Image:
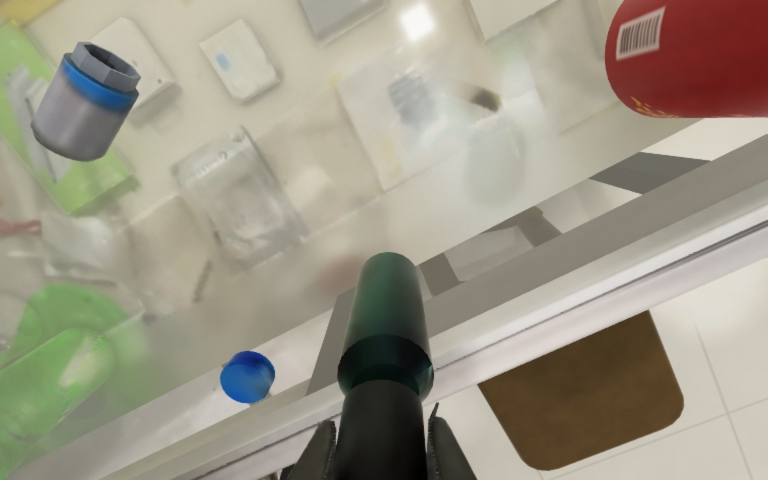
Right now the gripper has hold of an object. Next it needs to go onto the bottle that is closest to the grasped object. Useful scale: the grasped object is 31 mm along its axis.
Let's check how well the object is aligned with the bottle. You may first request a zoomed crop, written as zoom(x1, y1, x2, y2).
zoom(300, 310, 470, 480)
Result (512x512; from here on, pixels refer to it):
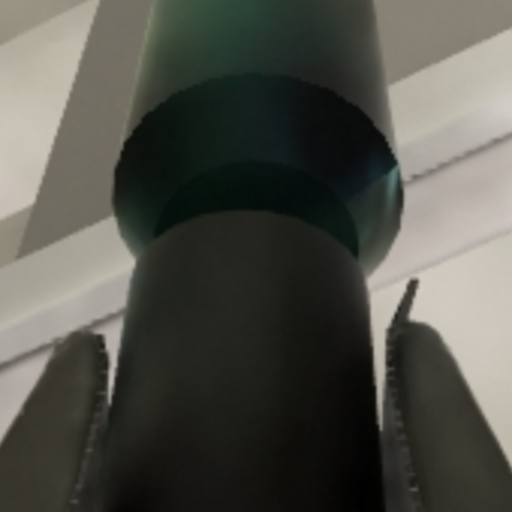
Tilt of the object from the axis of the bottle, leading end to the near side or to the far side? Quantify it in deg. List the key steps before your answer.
If it were straight, the object would be seen about 42° from end-on
It's seen about 50° from end-on
Its back end leans 50 - 42 = 8° to the far side, so its leading end points to the near side
Final answer: 8° to the near side
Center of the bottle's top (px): (255, 248)
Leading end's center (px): (248, 298)
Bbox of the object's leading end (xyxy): [129, 209, 369, 379]
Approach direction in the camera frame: [0.03, -0.30, 0.95]
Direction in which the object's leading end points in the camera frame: [0.03, -0.43, 0.90]
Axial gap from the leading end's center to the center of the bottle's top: 5.8 mm
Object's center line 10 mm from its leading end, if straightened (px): (244, 391)
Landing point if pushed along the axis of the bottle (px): (250, 252)
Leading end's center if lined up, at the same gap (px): (254, 294)
